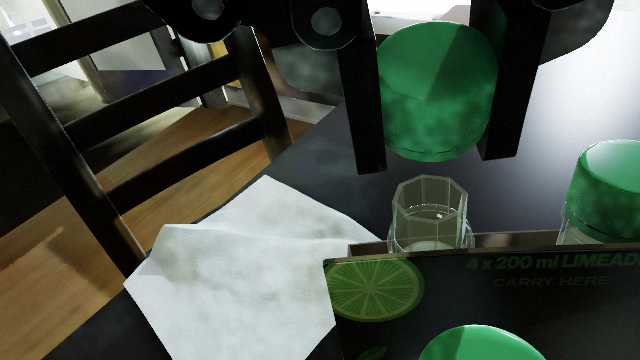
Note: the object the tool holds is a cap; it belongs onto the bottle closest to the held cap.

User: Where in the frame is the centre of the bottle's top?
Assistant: (429, 197)

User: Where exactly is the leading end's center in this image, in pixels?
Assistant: (429, 119)

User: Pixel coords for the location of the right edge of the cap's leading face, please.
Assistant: (486, 117)

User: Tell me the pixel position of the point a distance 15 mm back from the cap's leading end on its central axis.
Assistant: (432, 71)

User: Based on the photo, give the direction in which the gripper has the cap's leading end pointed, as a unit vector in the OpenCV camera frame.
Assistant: [0.18, 0.54, 0.82]

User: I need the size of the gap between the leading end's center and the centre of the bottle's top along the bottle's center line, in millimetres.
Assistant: 26.8 mm

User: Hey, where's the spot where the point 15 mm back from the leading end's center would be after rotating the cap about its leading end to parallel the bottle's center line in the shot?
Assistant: (429, 58)

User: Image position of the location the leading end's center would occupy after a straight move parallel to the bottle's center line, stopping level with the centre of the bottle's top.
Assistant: (430, 202)

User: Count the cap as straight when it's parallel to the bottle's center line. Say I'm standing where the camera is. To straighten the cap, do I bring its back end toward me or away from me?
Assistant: Away

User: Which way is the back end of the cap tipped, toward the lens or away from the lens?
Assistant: Toward the lens

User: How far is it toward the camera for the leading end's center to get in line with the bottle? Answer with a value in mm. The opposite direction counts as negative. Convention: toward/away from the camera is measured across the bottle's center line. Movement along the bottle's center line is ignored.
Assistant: -2.0

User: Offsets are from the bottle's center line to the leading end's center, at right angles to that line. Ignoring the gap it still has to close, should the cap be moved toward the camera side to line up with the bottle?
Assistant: No

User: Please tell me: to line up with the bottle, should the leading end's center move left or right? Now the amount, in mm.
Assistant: Left, 0.3 mm

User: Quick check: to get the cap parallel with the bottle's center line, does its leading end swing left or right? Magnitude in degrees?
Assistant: Right, 2°

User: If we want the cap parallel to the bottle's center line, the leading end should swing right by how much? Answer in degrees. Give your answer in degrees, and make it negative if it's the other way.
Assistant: 2
